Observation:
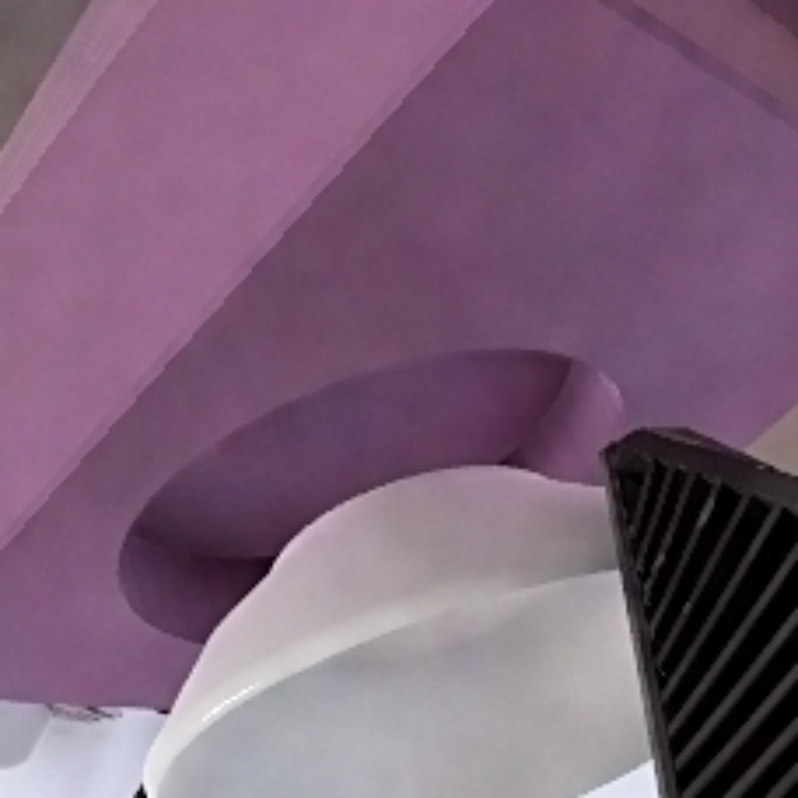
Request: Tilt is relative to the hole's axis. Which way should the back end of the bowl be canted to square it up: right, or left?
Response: It should be canted right.

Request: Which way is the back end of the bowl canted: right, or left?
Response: It's canted left.

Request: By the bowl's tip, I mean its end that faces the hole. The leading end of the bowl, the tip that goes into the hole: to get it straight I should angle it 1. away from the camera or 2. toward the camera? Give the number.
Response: 2

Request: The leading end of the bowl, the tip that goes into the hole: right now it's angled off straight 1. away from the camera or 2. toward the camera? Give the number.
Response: 1

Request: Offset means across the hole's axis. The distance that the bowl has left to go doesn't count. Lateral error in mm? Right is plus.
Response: 2.5 mm

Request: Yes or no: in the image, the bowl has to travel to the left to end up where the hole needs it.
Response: Yes

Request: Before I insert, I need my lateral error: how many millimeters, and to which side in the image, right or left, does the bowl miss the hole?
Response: 2.5 mm, right
